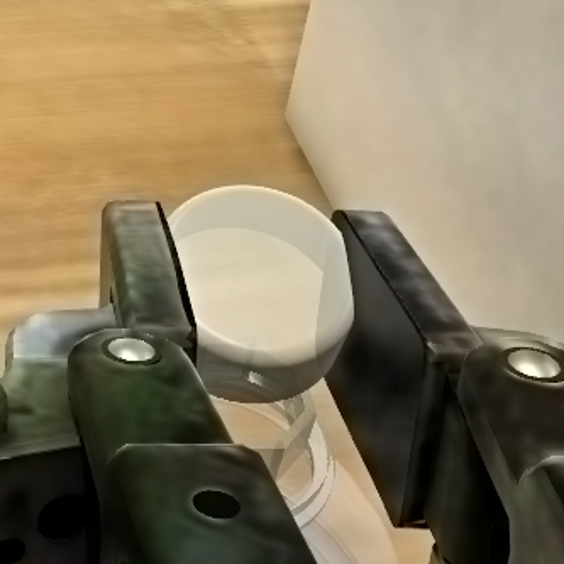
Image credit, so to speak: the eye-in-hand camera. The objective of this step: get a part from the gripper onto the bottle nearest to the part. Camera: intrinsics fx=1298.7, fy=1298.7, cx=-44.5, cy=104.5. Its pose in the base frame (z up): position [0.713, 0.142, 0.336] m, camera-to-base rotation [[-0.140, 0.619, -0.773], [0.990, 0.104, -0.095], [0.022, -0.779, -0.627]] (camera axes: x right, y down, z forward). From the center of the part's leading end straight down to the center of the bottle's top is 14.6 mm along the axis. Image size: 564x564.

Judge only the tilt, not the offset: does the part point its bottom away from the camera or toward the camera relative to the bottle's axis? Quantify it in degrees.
Away, 13°
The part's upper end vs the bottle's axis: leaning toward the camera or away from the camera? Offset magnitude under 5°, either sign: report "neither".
Toward
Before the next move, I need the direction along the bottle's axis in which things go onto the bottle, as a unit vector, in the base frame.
[0.00, 0.00, -1.00]
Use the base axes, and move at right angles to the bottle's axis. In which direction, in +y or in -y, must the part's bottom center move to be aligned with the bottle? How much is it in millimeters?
+y, 2 mm
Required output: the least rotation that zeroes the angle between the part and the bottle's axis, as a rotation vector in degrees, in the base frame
[0, -13, 0]
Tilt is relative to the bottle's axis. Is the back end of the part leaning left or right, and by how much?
Right, 3°
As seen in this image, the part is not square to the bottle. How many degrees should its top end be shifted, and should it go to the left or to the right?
3 degrees, to the left
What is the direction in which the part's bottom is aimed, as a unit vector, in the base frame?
[-0.23, -0.01, -0.97]
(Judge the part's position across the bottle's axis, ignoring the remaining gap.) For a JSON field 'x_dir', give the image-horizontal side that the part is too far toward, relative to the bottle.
left
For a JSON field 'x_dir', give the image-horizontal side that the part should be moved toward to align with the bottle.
right
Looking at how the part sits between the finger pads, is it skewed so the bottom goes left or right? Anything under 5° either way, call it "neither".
neither
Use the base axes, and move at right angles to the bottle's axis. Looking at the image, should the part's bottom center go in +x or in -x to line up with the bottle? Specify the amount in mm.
0 mm
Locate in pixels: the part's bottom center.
(241, 311)
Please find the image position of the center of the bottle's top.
(240, 390)
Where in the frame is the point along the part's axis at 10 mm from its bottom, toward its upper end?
(255, 271)
